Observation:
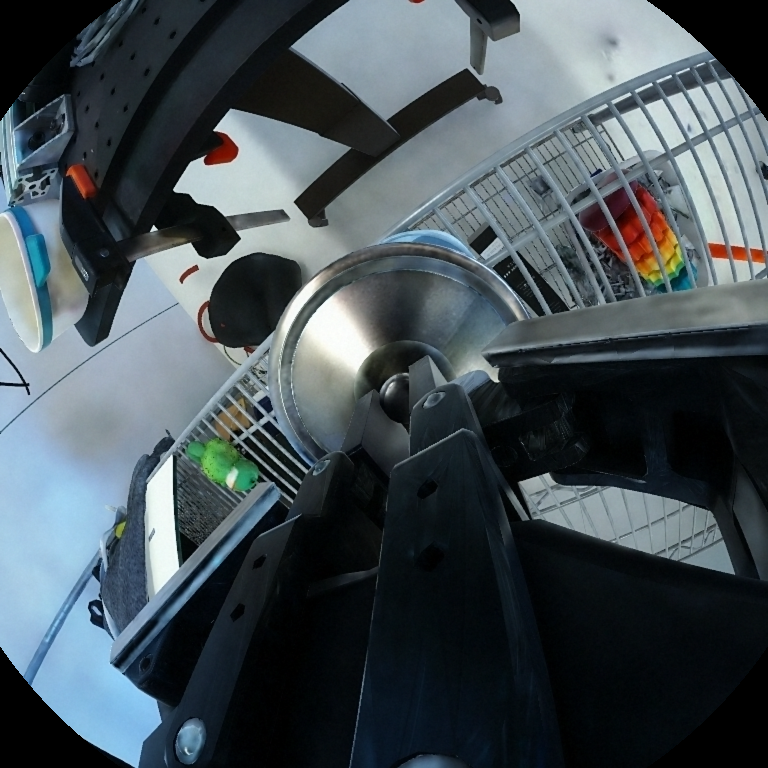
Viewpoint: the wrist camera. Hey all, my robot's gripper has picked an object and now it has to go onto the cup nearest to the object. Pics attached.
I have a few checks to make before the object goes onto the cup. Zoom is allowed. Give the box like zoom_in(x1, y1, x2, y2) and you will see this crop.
zoom_in(230, 130, 660, 560)
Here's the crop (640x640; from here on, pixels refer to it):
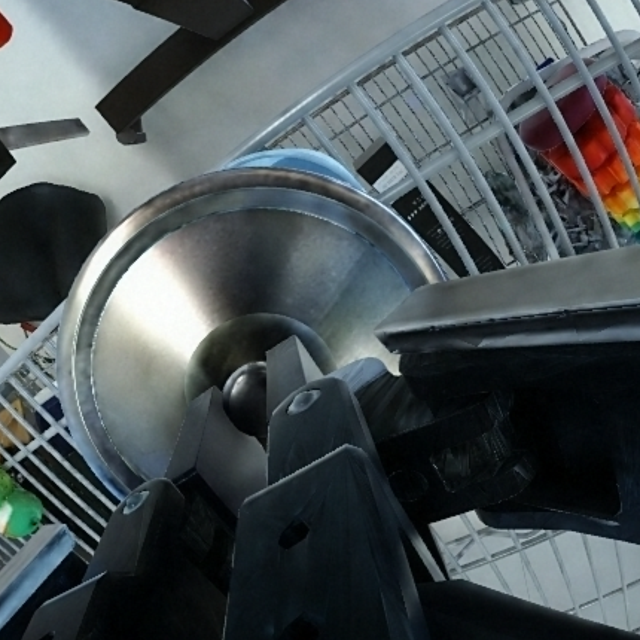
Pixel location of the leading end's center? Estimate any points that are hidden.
(261, 382)
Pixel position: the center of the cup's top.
(281, 255)
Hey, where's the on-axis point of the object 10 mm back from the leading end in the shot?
(262, 399)
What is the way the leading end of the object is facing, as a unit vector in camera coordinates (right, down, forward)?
[0.04, -0.35, 0.93]
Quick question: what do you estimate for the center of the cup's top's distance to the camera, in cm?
11.3 cm
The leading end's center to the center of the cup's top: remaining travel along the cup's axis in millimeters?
13.3 mm
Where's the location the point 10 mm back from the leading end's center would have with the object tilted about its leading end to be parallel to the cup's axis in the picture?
(254, 407)
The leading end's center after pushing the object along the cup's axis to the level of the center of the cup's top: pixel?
(270, 354)
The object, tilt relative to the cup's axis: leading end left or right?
left
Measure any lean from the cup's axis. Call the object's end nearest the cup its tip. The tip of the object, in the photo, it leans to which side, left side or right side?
left
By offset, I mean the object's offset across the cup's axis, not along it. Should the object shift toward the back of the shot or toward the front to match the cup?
Toward the front
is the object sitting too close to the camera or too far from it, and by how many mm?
too far from the camera, 26.6 mm
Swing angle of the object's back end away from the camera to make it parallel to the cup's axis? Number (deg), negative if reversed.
15
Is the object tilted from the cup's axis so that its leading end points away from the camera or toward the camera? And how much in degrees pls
away, 15 deg
